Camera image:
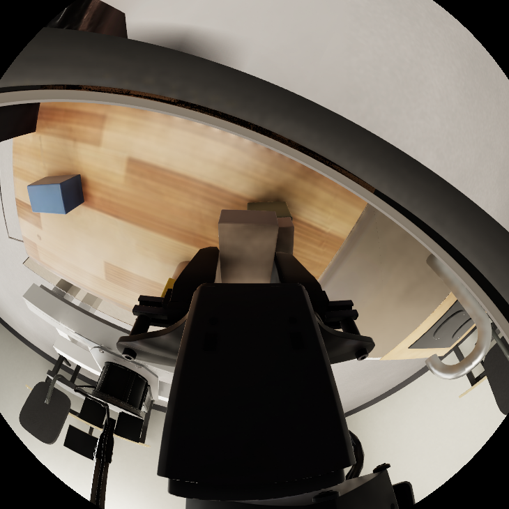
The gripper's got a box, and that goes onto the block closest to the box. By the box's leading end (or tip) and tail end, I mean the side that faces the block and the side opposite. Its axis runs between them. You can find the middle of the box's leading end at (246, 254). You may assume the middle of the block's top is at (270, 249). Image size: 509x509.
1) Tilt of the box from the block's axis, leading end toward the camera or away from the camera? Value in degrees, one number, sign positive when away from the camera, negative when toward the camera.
-5

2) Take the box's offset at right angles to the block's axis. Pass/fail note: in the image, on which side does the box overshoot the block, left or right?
Left

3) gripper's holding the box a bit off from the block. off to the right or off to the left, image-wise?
to the left

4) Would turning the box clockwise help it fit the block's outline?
No.

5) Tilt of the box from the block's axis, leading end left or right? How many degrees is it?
left, 1°
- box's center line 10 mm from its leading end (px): (246, 265)
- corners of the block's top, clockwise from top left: (244, 228), (295, 226), (292, 267), (247, 269)
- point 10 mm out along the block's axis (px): (271, 258)
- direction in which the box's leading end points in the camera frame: [-0.03, -0.59, 0.80]
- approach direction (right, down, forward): [-0.01, -0.53, 0.85]
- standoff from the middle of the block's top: 3.6 mm
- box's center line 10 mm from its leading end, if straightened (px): (246, 264)
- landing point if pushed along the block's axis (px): (246, 251)
